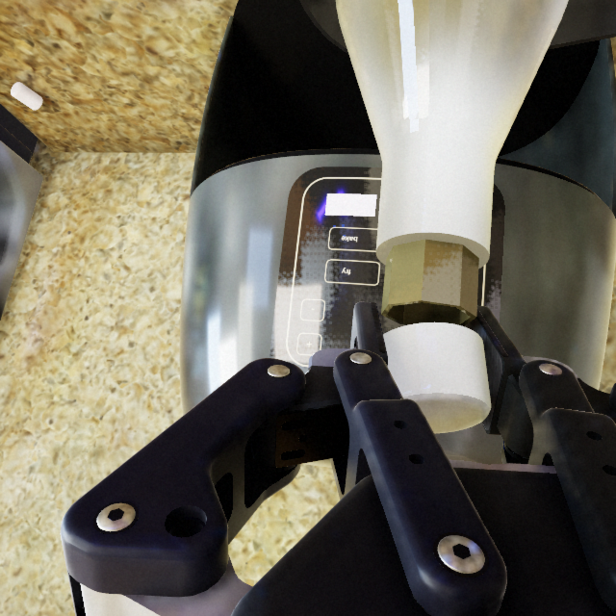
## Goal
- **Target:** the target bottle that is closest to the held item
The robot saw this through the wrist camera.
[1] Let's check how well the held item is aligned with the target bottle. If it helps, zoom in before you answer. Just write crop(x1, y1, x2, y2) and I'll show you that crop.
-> crop(360, 250, 560, 450)
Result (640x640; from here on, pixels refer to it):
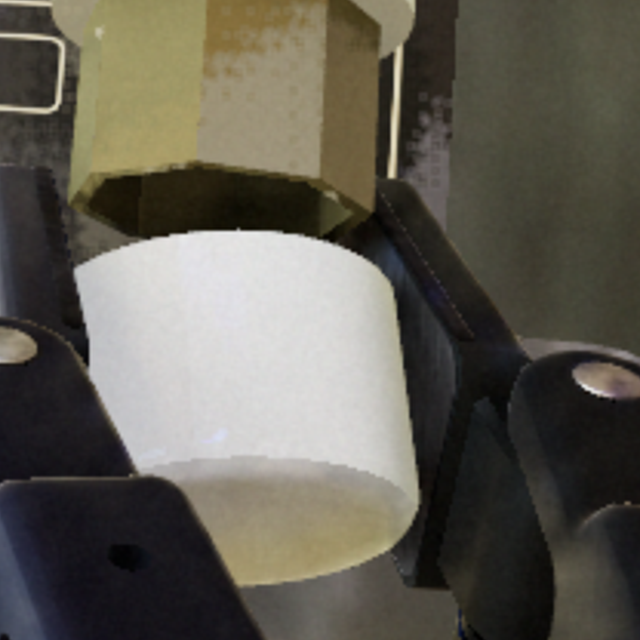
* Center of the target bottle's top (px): (216, 209)
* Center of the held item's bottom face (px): (212, 317)
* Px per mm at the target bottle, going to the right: 12.2
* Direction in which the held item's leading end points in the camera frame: [0.04, -0.85, 0.52]
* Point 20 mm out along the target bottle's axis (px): (201, 444)
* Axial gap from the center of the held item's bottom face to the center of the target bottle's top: 7.1 mm
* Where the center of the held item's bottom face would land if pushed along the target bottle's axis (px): (217, 240)
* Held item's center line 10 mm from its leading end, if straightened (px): (205, 429)
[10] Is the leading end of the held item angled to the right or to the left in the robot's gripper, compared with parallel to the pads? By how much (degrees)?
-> 1° left
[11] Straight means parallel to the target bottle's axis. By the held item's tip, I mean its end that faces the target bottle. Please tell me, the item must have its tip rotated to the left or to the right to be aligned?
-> To the right.
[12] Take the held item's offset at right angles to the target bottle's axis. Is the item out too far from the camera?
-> Yes
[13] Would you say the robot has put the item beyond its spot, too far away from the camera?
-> Yes
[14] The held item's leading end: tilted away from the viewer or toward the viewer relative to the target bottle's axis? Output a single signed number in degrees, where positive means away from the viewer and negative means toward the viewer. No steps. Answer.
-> 13
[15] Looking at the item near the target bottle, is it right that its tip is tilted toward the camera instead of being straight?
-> No
